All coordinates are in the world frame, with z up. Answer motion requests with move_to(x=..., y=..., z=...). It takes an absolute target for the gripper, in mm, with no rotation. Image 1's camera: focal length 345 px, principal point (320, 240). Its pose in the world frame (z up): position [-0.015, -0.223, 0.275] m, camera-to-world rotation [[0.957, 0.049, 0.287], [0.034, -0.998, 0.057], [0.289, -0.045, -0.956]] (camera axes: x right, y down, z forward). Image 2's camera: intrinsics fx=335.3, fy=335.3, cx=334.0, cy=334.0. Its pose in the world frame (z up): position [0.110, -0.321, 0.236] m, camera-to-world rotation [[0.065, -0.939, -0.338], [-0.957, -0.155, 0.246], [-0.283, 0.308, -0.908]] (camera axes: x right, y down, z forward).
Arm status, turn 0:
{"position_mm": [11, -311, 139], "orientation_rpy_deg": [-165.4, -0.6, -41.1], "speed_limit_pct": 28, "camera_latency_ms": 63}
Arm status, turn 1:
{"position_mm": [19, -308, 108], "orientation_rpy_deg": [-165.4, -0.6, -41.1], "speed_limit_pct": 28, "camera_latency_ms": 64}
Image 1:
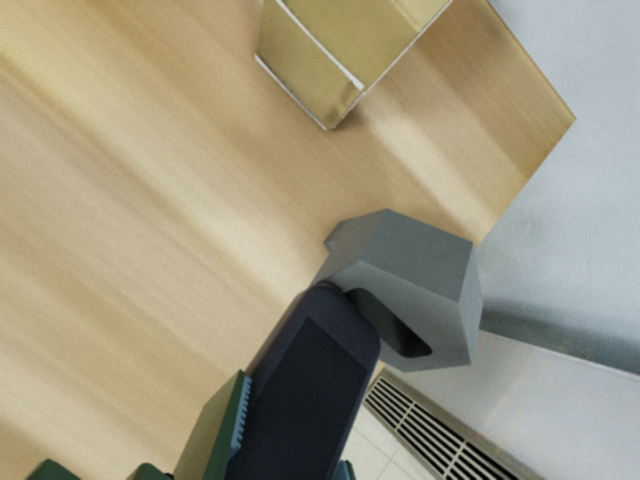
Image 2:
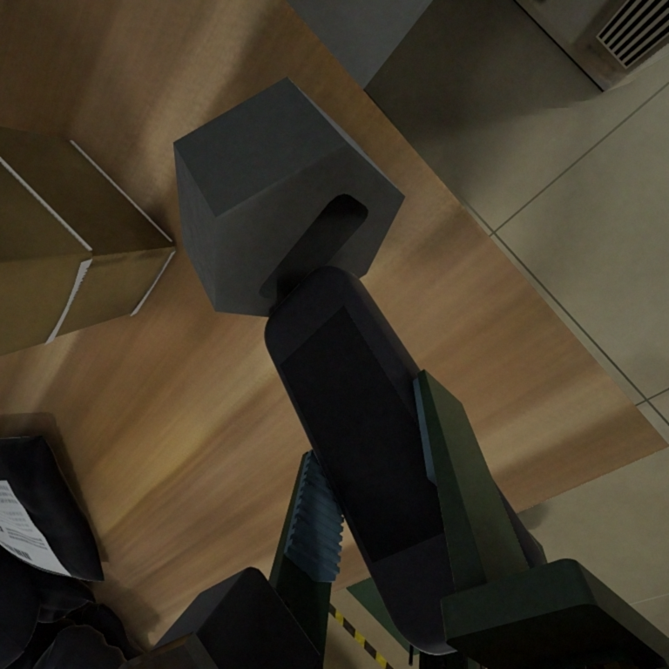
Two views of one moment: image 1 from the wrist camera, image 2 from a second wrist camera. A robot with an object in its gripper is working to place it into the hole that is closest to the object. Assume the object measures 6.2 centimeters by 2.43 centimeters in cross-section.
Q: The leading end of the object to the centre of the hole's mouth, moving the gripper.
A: move_to(x=43, y=-317, z=116)

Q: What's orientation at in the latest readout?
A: [-165.4, -0.6, -41.1]
